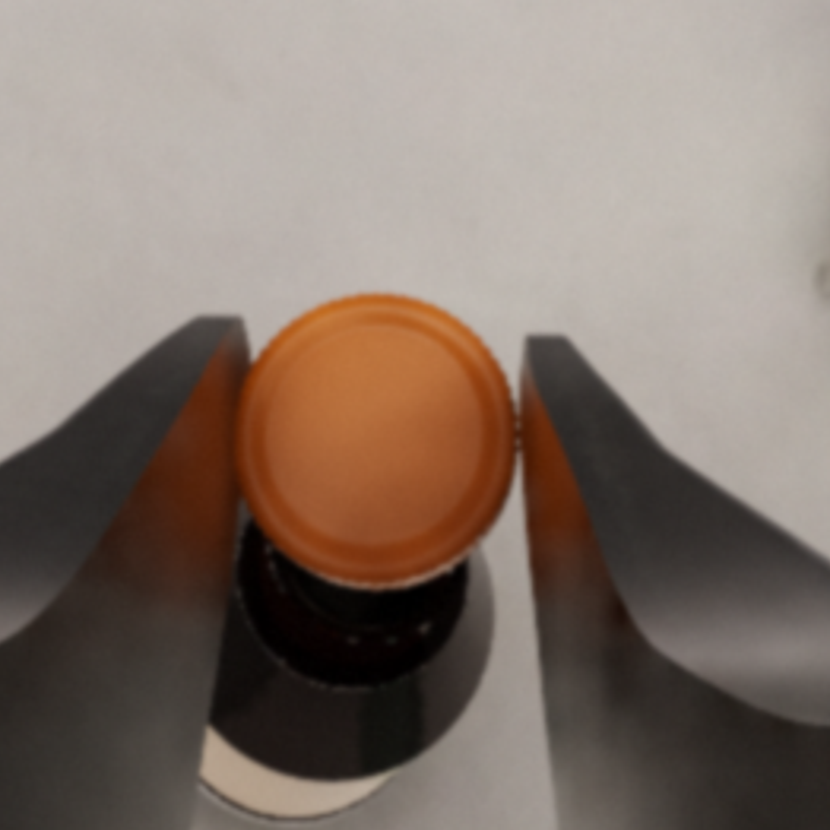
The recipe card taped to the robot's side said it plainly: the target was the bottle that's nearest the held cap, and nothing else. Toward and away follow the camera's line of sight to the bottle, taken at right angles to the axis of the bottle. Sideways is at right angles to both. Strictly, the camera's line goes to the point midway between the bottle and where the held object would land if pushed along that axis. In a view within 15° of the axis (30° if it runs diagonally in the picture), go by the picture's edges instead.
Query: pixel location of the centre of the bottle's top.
(371, 534)

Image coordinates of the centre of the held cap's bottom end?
(381, 448)

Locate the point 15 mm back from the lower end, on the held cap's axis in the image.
(375, 434)

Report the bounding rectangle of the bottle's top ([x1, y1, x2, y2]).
[270, 436, 470, 639]

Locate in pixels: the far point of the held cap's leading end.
(438, 327)

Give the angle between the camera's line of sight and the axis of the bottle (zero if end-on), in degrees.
17°

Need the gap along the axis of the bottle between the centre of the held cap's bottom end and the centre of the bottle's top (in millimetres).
18.6 mm

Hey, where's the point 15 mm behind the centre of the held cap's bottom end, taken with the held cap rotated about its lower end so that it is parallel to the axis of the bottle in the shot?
(403, 400)

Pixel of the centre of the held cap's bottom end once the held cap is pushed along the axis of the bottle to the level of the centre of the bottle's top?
(357, 498)

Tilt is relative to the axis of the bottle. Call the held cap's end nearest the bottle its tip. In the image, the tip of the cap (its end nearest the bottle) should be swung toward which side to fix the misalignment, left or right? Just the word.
left

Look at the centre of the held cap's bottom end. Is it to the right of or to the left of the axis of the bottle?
left

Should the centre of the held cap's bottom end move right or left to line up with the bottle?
right

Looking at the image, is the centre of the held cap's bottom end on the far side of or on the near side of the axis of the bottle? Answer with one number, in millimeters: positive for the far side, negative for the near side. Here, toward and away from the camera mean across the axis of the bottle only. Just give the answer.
+3.1

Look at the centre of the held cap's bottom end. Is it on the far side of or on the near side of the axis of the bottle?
far side

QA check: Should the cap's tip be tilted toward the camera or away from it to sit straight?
The tip should be tilted 17° toward the camera.

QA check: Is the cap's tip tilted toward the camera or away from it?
The tip is tilted 17° away from the camera.

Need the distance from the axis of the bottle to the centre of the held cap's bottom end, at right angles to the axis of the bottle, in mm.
4.5 mm
